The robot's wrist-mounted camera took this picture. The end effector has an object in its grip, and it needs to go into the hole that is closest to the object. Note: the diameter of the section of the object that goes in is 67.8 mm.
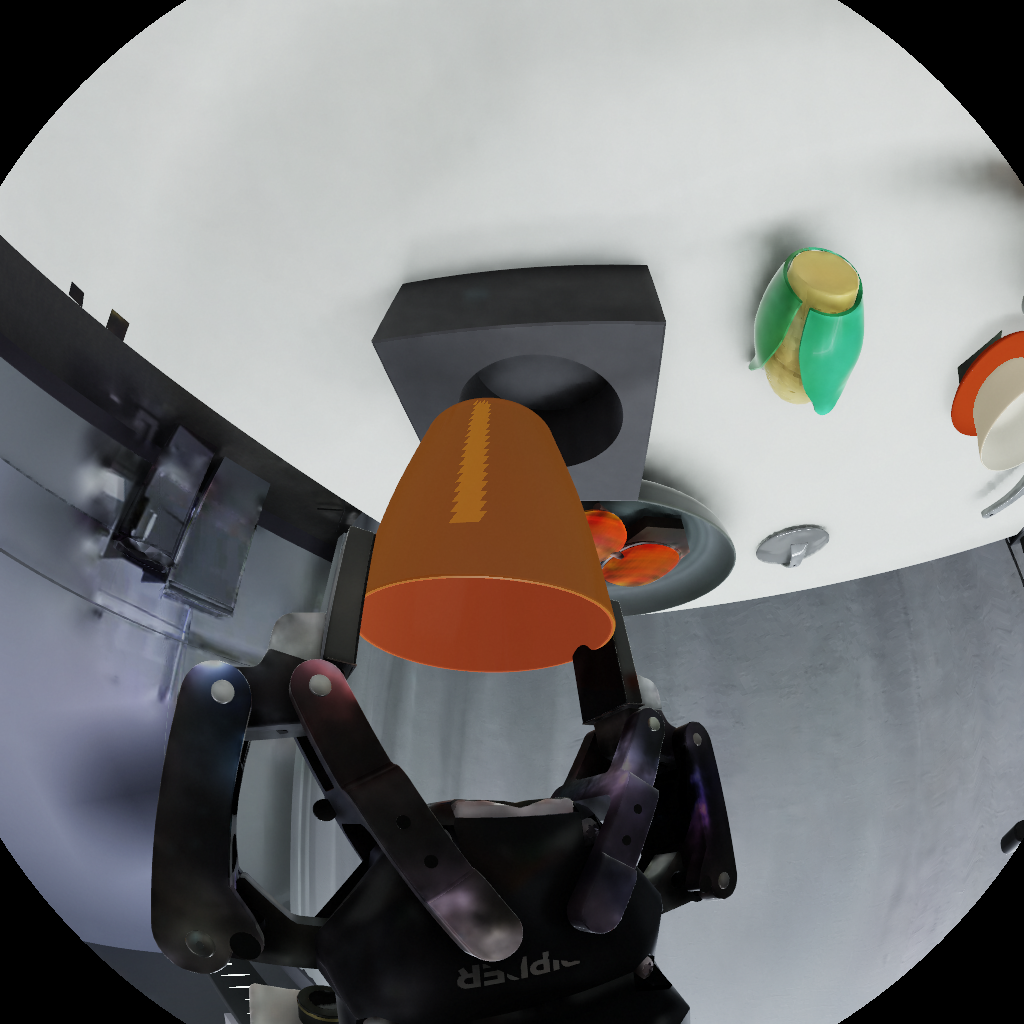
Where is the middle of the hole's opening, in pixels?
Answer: (539, 419)

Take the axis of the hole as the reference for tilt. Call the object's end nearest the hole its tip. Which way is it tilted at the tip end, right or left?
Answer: left

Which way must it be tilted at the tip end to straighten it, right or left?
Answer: right

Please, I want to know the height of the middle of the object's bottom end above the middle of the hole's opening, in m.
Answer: 0.0139 m

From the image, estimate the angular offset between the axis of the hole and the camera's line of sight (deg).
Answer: 48°

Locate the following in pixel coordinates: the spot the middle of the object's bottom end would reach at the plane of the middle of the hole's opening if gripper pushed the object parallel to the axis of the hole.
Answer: (493, 421)

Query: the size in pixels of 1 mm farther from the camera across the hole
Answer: 1.6

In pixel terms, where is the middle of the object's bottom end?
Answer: (489, 446)

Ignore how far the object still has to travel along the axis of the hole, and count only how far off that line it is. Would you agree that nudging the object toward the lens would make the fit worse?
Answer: No

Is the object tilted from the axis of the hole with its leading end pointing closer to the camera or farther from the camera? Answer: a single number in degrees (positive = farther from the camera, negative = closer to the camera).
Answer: +8

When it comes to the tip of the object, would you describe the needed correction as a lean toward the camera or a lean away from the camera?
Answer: Toward

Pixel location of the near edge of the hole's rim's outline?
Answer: (551, 355)

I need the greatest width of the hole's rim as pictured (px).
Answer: 166 px

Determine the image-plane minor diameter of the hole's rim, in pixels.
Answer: 113 px
